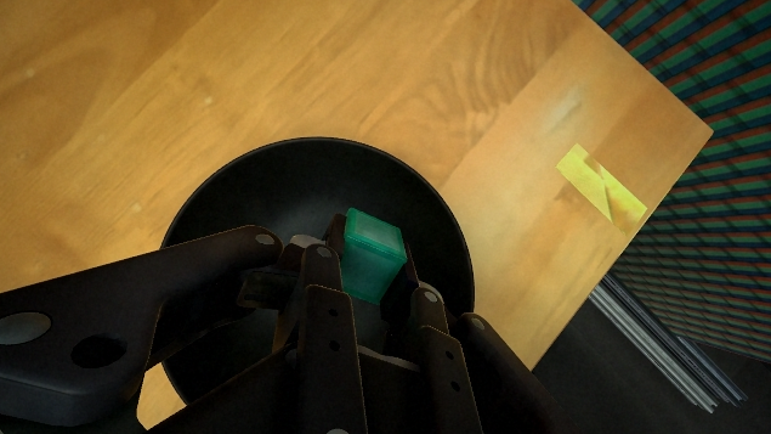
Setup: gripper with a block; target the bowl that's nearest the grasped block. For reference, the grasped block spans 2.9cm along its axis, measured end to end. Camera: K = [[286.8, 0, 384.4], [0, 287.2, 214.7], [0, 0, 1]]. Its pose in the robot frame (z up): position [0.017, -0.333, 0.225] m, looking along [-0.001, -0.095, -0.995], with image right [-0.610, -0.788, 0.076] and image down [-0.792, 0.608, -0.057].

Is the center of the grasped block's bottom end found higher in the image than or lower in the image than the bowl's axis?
Higher
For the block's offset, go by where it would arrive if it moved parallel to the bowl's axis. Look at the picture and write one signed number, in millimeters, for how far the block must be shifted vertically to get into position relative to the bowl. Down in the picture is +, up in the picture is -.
+29 mm
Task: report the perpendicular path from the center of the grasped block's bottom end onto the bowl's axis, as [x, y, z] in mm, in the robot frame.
[-8.5, 36.7, 0.0]
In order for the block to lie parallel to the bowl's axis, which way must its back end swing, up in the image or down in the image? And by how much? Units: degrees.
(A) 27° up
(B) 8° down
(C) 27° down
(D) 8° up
A
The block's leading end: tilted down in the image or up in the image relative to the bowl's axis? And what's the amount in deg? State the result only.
Up, 27°
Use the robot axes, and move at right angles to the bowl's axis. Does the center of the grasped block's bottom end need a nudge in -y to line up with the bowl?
No
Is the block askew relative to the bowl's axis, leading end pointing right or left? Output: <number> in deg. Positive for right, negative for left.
1
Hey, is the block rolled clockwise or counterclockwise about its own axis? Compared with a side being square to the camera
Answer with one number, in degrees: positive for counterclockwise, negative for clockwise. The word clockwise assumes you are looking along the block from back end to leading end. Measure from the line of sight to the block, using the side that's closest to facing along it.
-25
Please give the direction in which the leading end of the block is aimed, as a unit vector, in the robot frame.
[0.35, -0.28, -0.89]
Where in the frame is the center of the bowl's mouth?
[319, 294]
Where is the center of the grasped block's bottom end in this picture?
[364, 239]
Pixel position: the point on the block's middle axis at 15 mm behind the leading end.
[364, 254]
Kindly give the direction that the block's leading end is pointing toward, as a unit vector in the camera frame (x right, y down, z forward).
[-0.06, -0.40, 0.92]
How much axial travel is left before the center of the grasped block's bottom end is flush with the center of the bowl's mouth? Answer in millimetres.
Can't tell exactly when looking along the axis: probably 0 to 12 mm. A look from the side would settle it.
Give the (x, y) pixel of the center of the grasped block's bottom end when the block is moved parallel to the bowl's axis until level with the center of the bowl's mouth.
[364, 238]
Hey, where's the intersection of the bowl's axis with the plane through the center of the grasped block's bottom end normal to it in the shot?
[316, 297]
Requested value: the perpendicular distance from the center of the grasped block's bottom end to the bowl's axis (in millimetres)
38 mm
